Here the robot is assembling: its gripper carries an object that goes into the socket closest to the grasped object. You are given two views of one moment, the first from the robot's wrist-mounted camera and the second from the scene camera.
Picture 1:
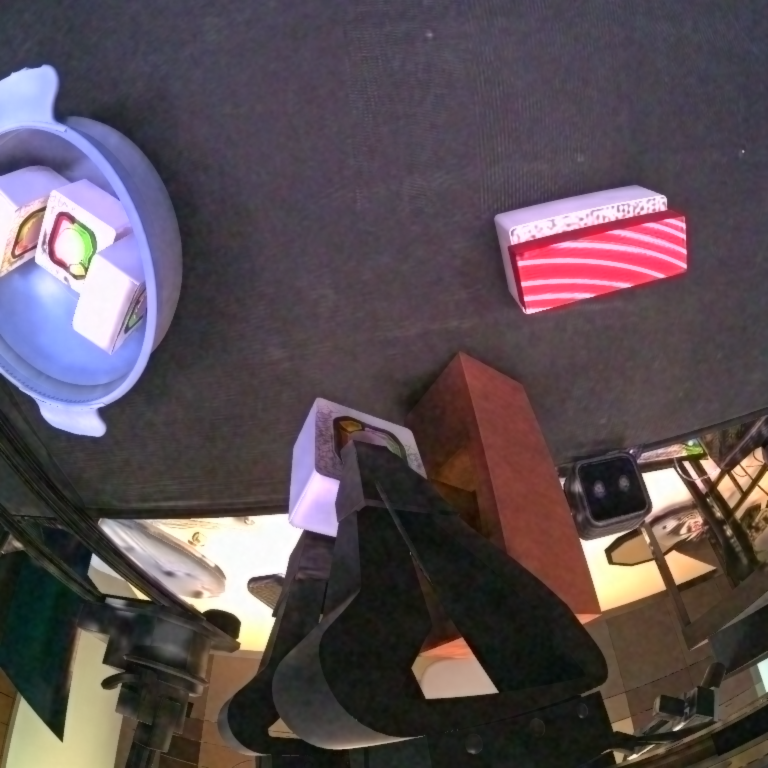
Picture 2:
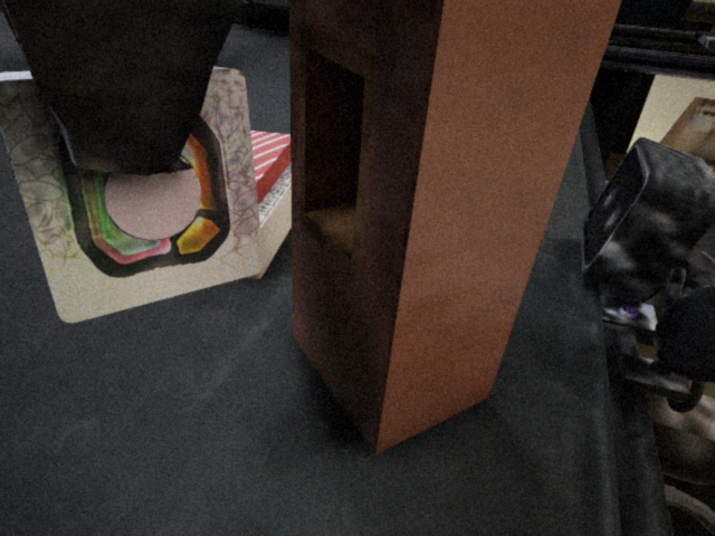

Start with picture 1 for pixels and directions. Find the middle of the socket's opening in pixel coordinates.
(453,503)
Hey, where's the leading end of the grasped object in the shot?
(406,486)
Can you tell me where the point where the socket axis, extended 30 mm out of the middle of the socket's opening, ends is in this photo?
(381,480)
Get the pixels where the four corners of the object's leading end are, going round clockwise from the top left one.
(411,429), (436,505), (400,550), (384,472)
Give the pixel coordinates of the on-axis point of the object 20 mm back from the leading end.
(352,471)
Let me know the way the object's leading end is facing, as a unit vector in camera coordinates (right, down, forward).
[0.88, 0.34, 0.32]
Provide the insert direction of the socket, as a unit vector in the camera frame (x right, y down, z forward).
[0.87, 0.39, 0.31]
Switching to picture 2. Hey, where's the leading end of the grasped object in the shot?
(234,167)
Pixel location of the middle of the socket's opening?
(329,157)
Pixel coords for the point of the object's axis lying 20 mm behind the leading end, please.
(131,183)
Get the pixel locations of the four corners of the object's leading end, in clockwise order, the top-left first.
(204,64), (244,68), (265,271), (227,239)
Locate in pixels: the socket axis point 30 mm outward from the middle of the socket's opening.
(194,182)
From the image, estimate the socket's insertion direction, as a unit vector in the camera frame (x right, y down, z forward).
[0.85, -0.26, 0.45]
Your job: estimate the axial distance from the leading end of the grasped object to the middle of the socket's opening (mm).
21.2
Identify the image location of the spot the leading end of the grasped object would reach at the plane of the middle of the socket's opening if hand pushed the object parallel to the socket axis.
(326,151)
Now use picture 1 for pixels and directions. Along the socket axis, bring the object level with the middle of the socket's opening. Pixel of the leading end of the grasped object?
(456,503)
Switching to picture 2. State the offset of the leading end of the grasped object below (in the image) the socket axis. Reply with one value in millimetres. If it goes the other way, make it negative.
-1.4
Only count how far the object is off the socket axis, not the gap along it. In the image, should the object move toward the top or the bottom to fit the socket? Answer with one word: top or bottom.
bottom
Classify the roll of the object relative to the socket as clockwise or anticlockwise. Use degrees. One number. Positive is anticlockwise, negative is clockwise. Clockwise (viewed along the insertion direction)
12
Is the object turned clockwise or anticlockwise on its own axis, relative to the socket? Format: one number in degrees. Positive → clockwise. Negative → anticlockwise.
-12
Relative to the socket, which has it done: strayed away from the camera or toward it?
away
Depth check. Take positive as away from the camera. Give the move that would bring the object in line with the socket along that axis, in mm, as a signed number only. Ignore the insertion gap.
-1.2
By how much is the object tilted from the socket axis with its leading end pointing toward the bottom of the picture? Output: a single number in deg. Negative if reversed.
1
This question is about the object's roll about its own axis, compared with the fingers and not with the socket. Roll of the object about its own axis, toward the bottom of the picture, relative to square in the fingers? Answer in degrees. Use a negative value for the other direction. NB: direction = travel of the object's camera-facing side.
-6
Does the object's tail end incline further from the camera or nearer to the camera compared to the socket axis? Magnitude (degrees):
3 degrees nearer
